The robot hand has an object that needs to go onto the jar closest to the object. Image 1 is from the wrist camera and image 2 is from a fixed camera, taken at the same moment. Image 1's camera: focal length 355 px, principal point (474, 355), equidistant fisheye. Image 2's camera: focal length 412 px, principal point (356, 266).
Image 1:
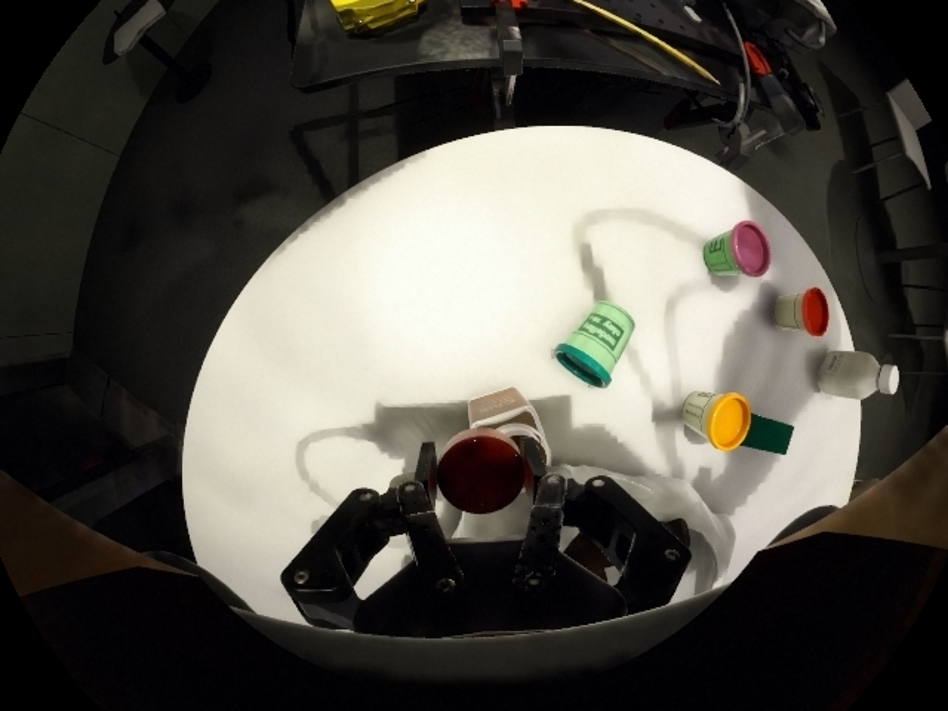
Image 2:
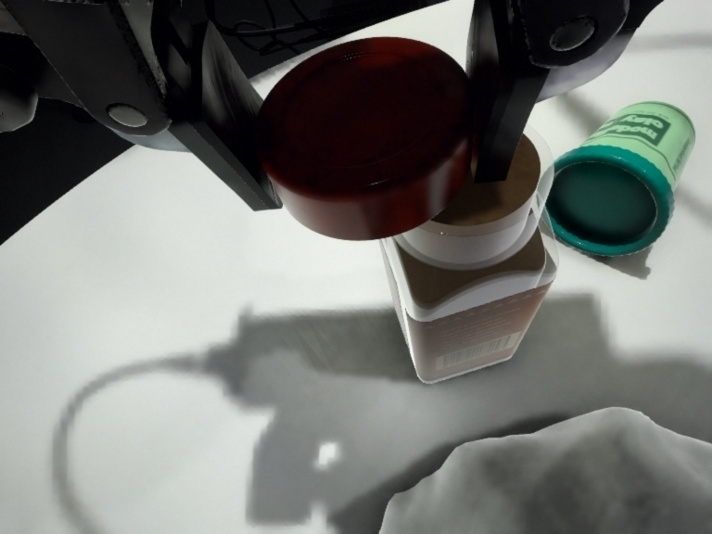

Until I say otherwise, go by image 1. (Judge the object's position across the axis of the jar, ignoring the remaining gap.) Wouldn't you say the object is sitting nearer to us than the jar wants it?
Yes
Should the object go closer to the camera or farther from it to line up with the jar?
Farther
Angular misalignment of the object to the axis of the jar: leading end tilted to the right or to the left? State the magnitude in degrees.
1° right
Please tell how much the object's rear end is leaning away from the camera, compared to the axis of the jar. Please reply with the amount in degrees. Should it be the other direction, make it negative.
+1
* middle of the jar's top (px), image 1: (517, 463)
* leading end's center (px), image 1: (480, 466)
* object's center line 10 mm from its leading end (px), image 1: (481, 473)
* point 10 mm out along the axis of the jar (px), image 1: (520, 470)
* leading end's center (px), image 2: (370, 158)
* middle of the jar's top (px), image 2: (463, 165)
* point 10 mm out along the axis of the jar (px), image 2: (466, 132)
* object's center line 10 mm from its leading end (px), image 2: (362, 125)
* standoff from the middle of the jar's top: 4.3 mm
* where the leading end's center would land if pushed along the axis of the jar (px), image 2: (373, 171)
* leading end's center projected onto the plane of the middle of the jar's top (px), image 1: (480, 463)
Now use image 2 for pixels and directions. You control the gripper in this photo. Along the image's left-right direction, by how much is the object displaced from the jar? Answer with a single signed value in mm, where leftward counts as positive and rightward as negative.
+20.6 mm
